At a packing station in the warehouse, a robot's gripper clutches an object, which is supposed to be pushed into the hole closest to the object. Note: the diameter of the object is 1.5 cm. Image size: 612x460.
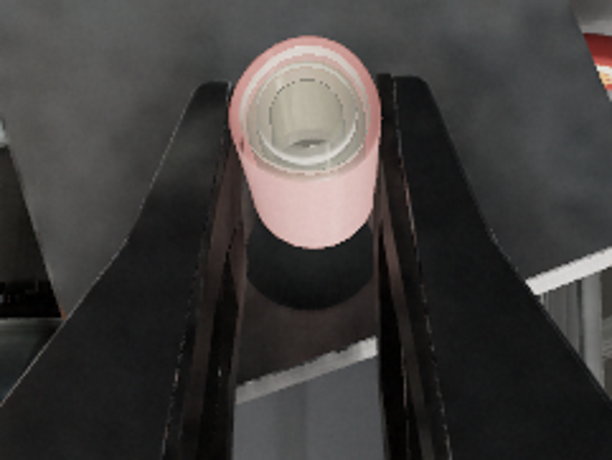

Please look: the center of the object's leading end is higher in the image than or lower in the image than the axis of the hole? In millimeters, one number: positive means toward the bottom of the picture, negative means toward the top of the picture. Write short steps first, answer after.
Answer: Leading end at x=314, y=187, hole at x=309, y=235
Gap along the axis ≈ 1.6 mm
Pushed straight in, it lands at x=314, y=190
Its miss has a component of 45.1 px toward the top of the picture
Scale that way ≈ 8.05 px/mm
Offset = 45.1 / 8.05 = 5.6 mm
=> -5.6
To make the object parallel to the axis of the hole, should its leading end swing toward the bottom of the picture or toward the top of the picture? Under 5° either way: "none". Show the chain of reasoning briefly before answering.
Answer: Leading end at x=314, y=187
30 mm back along its center line: x=307, y=122
If it were straight, that would be at x=310, y=129
The difference has a component of 7.2 px toward the top of the picture
At about 9.73 px/mm, that's 7.2 / 9.73 = 0.7 mm
Its back end leans asin(0.7 / 30) = 1° that way, so its leading end points toward the bottom of the picture
=> none
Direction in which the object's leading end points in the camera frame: [0.06, 0.28, 0.96]
